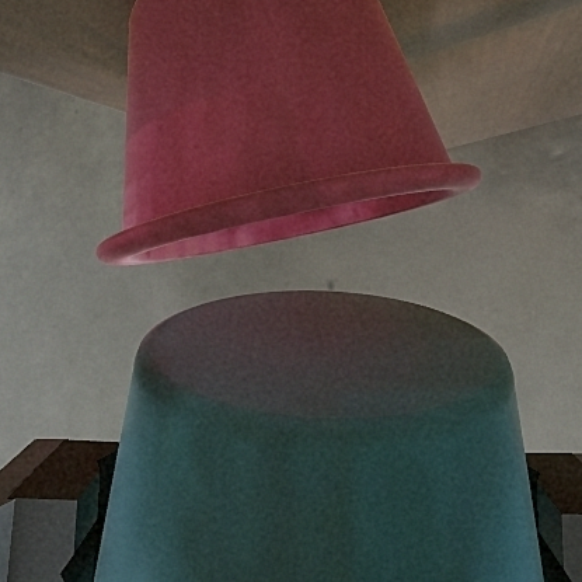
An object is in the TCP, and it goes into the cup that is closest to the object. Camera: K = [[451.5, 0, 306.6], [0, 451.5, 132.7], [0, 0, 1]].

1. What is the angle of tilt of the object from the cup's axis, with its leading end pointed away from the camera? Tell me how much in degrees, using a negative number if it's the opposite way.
-10

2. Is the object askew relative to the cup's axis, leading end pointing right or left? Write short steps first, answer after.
Leading end at (321, 331)
30 mm back along its center line: (317, 531)
If it were straight, that would be at (365, 550)
The difference has a component of 44.9 px left
At about 6.68 px/mm, that's 44.9 / 6.68 = 6.7 mm
Its back end leans asin(6.7 / 30) = 13° that way, so its leading end points right
Answer: right
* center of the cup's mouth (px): (297, 228)
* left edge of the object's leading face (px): (145, 329)
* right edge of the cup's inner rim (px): (446, 197)
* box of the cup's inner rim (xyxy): [131, 190, 451, 261]
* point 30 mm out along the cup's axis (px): (330, 398)
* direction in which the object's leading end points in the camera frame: [0.02, -1.00, 0.10]
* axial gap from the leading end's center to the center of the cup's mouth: 17.5 mm
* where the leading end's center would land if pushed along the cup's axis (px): (300, 224)
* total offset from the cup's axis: 10.3 mm
